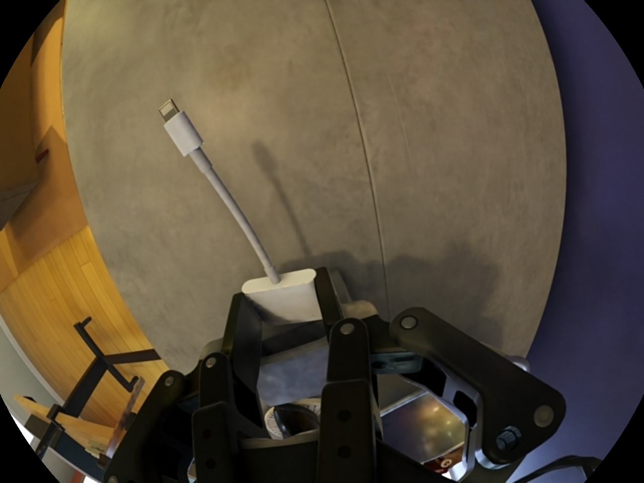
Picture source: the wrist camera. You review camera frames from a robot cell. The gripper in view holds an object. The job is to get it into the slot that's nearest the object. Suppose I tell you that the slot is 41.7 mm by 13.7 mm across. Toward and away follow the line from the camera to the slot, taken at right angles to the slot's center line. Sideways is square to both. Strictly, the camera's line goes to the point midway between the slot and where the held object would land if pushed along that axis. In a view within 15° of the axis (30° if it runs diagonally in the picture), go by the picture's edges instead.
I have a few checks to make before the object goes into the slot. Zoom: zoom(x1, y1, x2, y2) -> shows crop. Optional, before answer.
zoom(90, 0, 470, 380)
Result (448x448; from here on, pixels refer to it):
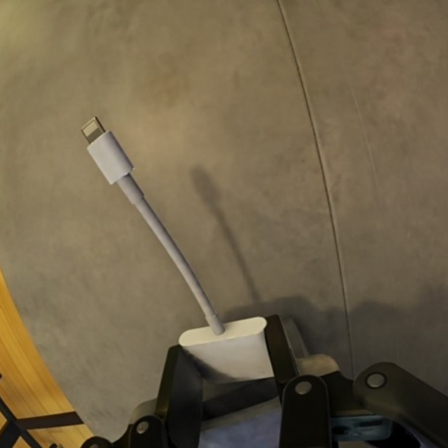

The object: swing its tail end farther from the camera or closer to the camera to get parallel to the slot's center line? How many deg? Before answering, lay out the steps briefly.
If it were straight, the object would be seen about 56° from end-on
It's seen about 42° from end-on
Its tail end leans 56 - 42 = 14° closer to the camera, so its leading end points farther from the camera
=> 14 deg farther

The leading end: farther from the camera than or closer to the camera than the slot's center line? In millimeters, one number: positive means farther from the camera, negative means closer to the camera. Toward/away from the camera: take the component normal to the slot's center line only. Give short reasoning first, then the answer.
Leading end at (243, 374), slot at (236, 400)
Gap along the axis ≈ 4.9 mm
Pushed straight in, it lands at (248, 381)
Its miss has a component of 9.5 px farther from the camera
Scale that way ≈ 1.33 px/mm
Offset = 9.5 / 1.33 = 7.1 mm
=> 7.1

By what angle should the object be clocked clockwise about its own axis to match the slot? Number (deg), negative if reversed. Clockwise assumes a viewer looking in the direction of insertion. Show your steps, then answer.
Across its leading end, its midline runs from (205, 378) to (285, 367)
Matched to the slot, that would run from (205, 384) to (284, 361)
So it's rolled about 11° clockwise
=> -11

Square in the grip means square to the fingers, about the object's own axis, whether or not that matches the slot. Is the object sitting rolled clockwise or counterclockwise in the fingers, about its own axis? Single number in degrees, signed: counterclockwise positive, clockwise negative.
-11
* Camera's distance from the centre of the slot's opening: 12.8 cm
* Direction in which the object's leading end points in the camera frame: [0.28, 0.78, 0.57]
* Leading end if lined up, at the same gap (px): (231, 393)
